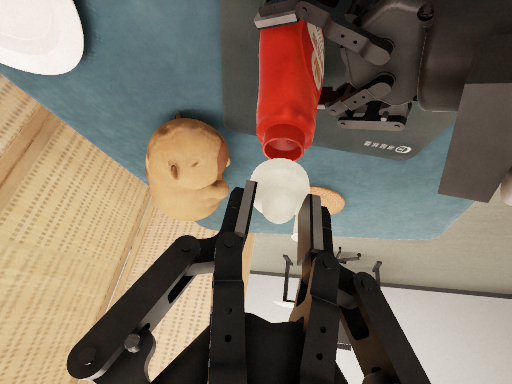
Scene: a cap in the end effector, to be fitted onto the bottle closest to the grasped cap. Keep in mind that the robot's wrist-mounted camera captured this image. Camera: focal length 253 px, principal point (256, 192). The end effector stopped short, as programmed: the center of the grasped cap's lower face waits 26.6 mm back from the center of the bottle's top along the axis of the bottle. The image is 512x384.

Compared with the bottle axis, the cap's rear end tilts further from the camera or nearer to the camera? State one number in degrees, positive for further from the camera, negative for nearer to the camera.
-28

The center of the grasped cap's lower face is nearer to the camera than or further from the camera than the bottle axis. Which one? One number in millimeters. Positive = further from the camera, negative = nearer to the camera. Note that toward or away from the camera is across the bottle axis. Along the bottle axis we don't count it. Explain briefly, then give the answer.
Leading end at (279, 183), bottle at (282, 151)
Gap along the axis ≈ 26.6 mm
Pushed straight on, it lands at (282, 151)
Its miss has a component of 0.0 px further from the camera
Scale that way ≈ 0.85 px/mm
Offset = 0.0 / 0.85 = 0.0 mm
Answer: 0.0

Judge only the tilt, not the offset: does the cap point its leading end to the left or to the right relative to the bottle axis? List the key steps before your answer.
Leading end at (279, 183)
30 mm back along its center line: (278, 212)
If it were straight, that would be at (274, 226)
The difference has a component of 2.4 px to the right
At about 1.71 px/mm, that's 2.4 / 1.71 = 1.4 mm
Its rear end leans asin(1.4 / 30) = 3° that way, so its leading end points to the left
Answer: Left
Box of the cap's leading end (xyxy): [250, 157, 309, 206]
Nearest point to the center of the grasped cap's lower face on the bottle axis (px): (279, 183)
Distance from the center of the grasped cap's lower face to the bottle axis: 0.1 mm
